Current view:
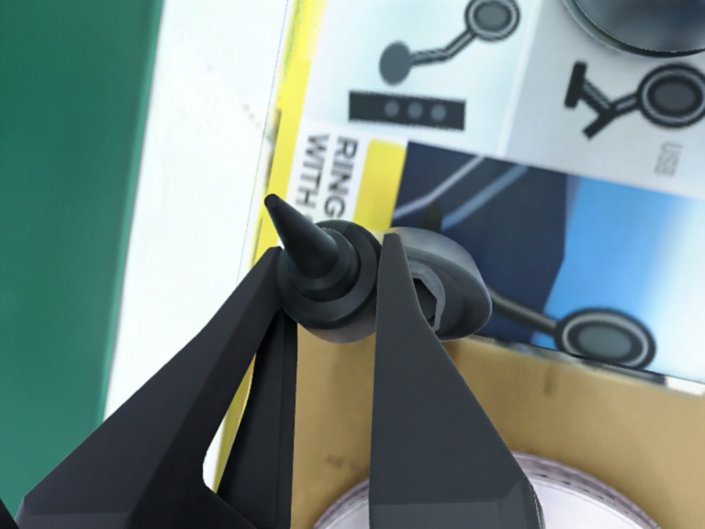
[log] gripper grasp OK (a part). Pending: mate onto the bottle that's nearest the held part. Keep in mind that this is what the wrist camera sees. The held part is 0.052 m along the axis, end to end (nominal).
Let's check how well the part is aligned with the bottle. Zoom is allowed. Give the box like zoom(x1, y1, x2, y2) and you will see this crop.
zoom(180, 109, 600, 529)
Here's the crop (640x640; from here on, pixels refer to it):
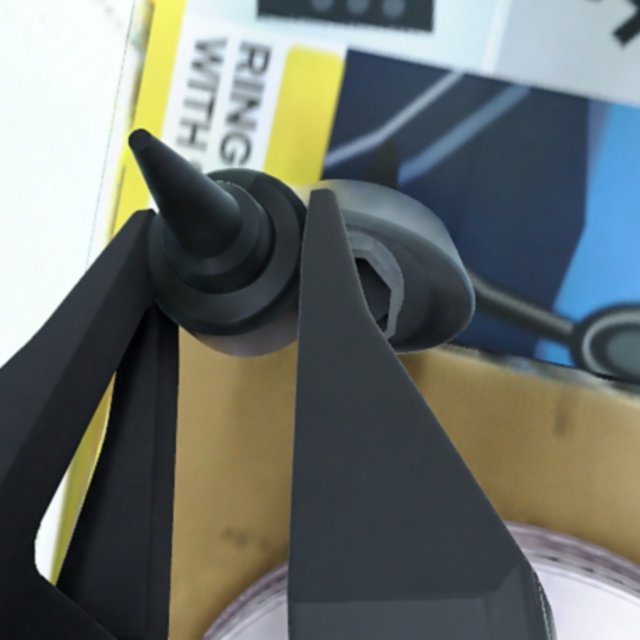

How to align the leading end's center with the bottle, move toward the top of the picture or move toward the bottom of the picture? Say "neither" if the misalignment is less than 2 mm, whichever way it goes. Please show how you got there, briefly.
Leading end at [250, 277], bottle at [340, 304]
Gap along the axis ≈ 11.3 mm
Pushed straight on, it lands at [261, 266]
Its miss has a component of 35.7 px toward the top of the picture
Scale that way ≈ 5.7 px/mm
Offset = 35.7 / 5.7 = 6.3 mm
=> down

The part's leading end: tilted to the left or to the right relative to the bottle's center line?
right

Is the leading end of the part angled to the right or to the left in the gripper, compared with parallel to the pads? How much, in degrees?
0°

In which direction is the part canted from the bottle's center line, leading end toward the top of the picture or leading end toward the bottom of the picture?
down

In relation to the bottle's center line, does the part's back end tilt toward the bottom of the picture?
no
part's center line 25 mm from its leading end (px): [208, 224]
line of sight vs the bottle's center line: 12°
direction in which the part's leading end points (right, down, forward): [0.22, 0.33, 0.92]
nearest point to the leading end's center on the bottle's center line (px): [335, 318]
